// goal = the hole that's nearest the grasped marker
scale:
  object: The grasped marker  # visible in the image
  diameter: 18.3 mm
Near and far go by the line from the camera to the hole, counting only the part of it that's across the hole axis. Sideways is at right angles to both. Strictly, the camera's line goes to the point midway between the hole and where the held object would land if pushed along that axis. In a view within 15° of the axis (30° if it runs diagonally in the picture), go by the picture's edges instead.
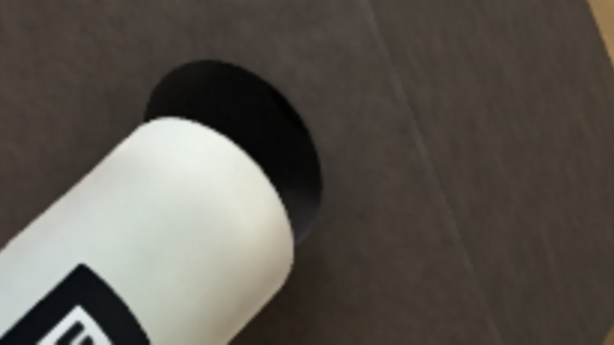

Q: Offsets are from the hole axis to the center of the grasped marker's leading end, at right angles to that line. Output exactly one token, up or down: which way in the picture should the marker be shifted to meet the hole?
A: up

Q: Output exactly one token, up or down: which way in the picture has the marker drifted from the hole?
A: down

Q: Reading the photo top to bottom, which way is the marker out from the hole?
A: Toward the bottom

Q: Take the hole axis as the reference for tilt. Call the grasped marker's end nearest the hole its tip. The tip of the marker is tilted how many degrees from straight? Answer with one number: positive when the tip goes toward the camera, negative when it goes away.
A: +9°

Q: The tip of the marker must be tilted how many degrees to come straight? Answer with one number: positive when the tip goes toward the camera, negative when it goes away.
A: -9°

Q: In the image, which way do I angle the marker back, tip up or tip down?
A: Tip down

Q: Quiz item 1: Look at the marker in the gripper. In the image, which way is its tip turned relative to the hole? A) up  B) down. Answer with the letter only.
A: A

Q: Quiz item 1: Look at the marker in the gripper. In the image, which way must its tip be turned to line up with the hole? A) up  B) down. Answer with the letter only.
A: B

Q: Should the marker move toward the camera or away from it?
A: away

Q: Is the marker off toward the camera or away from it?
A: toward

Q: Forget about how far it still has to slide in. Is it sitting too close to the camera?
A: Yes
